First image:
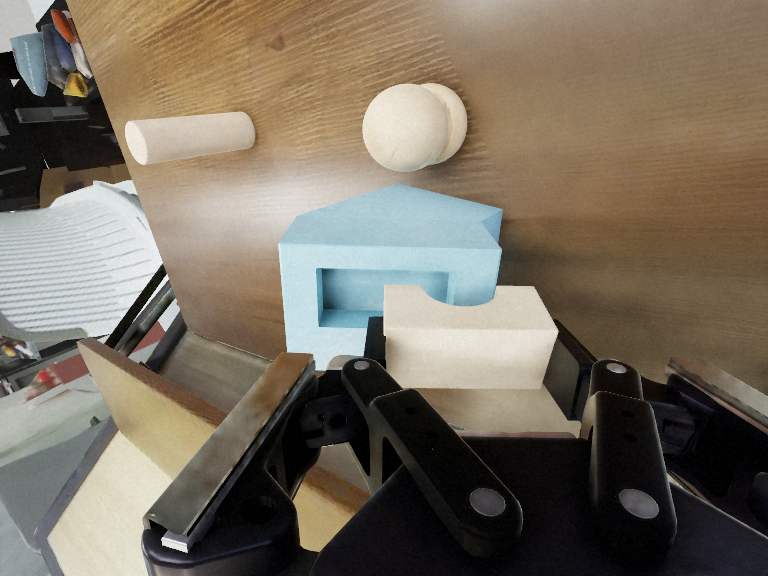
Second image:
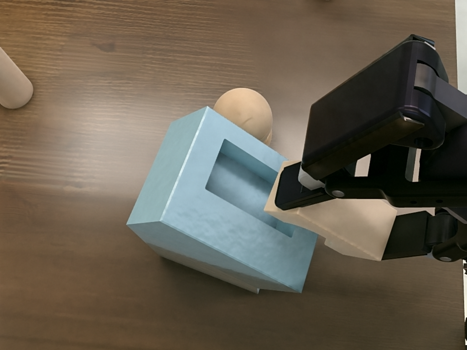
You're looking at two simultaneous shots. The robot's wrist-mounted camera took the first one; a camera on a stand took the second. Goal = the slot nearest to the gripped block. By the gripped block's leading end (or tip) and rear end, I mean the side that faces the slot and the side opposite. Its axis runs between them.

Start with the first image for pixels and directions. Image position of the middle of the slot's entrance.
(385, 300)
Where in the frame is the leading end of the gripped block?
(455, 313)
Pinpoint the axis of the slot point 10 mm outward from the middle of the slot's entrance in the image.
(385, 311)
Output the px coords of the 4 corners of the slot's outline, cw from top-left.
(315, 267), (457, 271), (450, 330), (318, 327)
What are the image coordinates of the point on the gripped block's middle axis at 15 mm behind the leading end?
(460, 336)
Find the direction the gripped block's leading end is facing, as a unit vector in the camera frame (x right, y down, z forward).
[0.00, -0.55, 0.84]
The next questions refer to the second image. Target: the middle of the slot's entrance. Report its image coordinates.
(259, 189)
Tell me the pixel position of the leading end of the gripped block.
(313, 209)
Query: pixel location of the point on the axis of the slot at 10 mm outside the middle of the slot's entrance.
(270, 187)
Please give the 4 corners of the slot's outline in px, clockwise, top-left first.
(224, 138), (306, 190), (291, 238), (204, 188)
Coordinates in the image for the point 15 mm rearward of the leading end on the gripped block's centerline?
(332, 210)
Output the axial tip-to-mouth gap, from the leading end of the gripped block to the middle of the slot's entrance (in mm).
13
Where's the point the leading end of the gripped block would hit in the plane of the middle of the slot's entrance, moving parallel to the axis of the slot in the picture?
(298, 210)
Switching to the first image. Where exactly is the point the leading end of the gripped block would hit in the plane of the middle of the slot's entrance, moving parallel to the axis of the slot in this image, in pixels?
(450, 299)
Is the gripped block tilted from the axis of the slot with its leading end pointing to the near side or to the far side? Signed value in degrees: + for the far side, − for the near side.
-7.1
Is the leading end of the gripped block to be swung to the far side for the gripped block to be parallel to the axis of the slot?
yes
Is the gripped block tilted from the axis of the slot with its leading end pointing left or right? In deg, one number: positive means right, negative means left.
1.9
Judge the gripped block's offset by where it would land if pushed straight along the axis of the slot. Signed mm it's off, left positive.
-29 mm
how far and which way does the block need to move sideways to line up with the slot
29 mm left
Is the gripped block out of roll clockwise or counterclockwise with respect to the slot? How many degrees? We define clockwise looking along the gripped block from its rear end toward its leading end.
1.2° counterclockwise
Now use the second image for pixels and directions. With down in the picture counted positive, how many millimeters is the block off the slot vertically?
14 mm
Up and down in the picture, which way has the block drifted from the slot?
Down
